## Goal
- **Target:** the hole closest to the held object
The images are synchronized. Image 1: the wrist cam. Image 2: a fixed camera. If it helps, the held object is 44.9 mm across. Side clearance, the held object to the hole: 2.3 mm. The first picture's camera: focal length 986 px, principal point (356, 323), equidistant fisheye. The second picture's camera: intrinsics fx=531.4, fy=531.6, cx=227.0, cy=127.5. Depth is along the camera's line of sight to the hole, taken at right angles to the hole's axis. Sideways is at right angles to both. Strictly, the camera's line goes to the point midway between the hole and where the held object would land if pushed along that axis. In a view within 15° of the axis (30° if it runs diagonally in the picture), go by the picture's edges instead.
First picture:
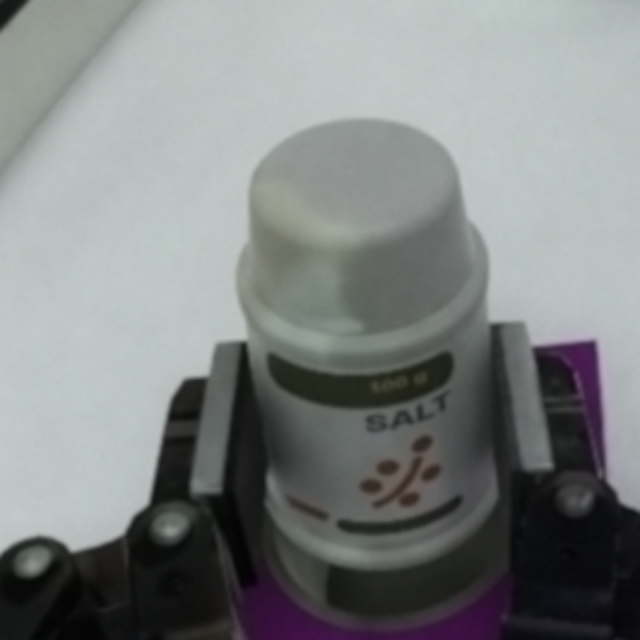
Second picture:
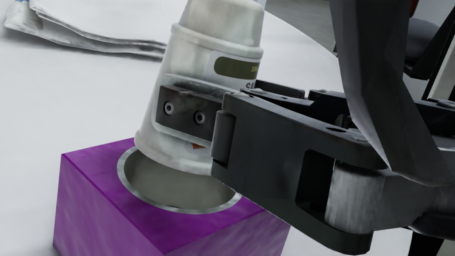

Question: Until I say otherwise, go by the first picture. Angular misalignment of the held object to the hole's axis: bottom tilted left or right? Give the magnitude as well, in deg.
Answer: Left, 12°
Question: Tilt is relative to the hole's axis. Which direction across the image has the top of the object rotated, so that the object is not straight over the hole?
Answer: Right
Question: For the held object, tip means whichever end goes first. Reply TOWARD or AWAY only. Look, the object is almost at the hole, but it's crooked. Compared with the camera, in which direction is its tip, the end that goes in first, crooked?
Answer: TOWARD
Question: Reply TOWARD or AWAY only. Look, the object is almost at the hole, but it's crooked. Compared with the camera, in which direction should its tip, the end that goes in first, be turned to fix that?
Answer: AWAY
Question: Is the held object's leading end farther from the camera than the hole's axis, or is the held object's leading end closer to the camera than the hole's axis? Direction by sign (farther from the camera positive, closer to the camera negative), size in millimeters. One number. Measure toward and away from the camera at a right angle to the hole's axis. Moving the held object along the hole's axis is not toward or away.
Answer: 0.3
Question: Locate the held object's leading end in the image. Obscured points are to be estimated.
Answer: (382, 471)
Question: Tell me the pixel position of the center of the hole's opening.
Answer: (394, 498)
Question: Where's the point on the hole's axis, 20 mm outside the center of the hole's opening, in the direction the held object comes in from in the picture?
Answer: (367, 442)
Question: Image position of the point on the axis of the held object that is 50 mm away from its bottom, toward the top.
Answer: (362, 262)
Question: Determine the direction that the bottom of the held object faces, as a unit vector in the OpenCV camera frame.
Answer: [0.08, 0.73, 0.68]
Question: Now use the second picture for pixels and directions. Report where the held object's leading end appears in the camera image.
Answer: (185, 154)
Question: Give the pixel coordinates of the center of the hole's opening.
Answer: (181, 173)
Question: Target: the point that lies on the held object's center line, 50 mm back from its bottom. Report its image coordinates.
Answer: (216, 39)
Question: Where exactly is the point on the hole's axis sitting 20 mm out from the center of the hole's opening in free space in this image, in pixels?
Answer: (190, 133)
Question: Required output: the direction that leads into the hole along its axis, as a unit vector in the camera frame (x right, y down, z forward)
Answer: [-0.22, 0.87, 0.45]
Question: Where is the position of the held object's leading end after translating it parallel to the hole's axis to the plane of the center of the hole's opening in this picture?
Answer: (181, 173)
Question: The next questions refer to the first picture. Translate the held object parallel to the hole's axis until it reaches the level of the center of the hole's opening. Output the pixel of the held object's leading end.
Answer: (394, 497)
